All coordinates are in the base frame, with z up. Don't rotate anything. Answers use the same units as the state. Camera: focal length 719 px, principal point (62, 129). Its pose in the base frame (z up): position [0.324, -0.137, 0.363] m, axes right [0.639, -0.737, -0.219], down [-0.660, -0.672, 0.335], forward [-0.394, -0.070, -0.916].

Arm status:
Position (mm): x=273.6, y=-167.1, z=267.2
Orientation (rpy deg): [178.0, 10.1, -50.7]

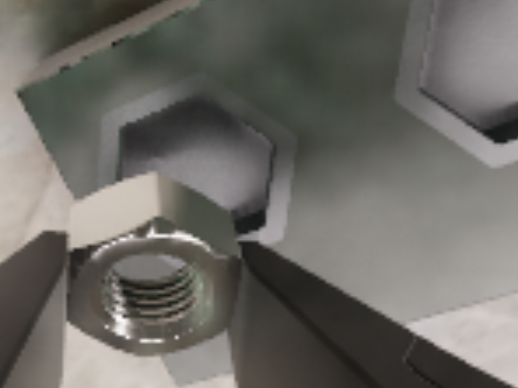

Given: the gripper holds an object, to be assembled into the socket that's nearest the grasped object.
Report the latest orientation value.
[178.0, 10.1, -50.7]
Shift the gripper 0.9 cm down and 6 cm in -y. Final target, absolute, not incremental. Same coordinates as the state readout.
x=273.6, y=-227.1, z=258.2
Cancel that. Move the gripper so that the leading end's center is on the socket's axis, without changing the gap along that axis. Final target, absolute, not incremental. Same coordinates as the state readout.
x=277.8, y=-170.8, z=267.2
